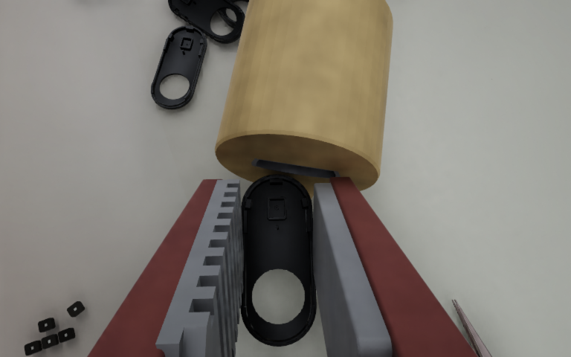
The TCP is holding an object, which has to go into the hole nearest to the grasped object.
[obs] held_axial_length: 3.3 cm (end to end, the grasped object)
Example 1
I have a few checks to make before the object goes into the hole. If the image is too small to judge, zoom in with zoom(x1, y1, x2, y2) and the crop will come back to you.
zoom(120, 47, 430, 357)
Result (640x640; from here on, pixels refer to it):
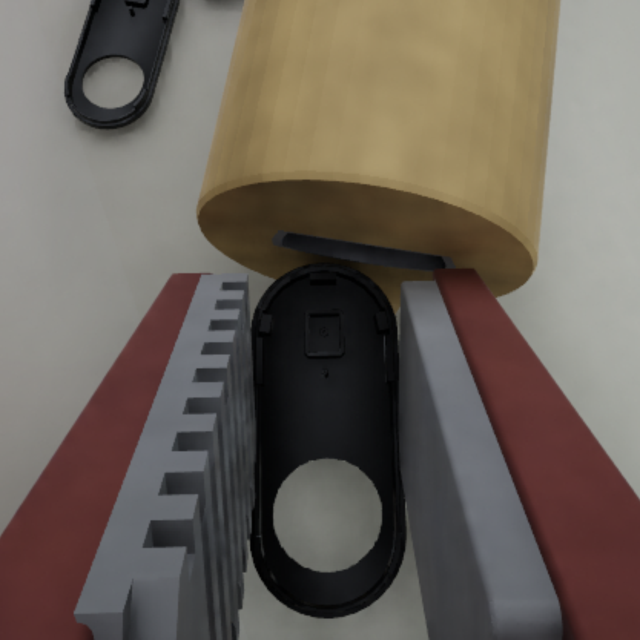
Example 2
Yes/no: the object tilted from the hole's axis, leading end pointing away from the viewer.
no
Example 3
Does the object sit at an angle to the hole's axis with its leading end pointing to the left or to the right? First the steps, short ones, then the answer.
Leading end at [323, 262]
30 mm back along its center line: [328, 586]
If it were straight, that would be at [266, 583]
The difference has a component of 61.7 px to the right
At about 11.32 px/mm, that's 61.7 / 11.32 = 5.5 mm
Its back end leans asin(5.5 / 30) = 11° that way, so its leading end points to the left
Answer: left
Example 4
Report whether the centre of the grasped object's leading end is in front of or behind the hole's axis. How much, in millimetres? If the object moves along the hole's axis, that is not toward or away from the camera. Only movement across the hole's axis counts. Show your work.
Leading end at [323, 262], hole at [363, 253]
Gap along the axis ≈ 0.2 mm
Pushed straight in, it lands at [323, 260]
Its miss has a component of 13.2 px away from the viewer
Scale that way ≈ 3.4 px/mm
Offset = 13.2 / 3.4 = 3.9 mm
Answer: behind, 3.9 mm
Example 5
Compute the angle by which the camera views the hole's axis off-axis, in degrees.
70°
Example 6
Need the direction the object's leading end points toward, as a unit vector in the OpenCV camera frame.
[-0.02, -0.97, 0.26]
